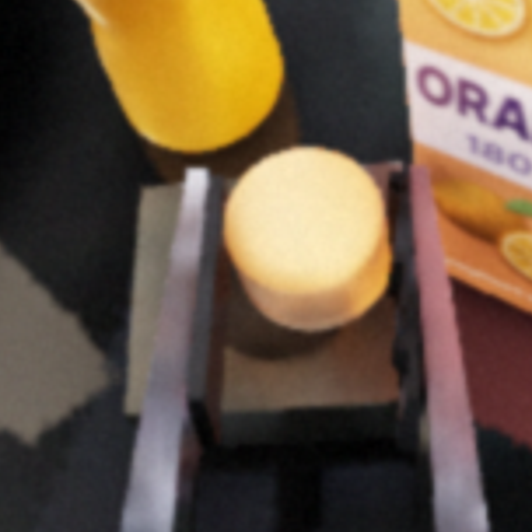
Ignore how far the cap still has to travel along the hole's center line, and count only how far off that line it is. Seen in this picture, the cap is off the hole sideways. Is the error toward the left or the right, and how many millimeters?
Toward the right, 9.5 mm
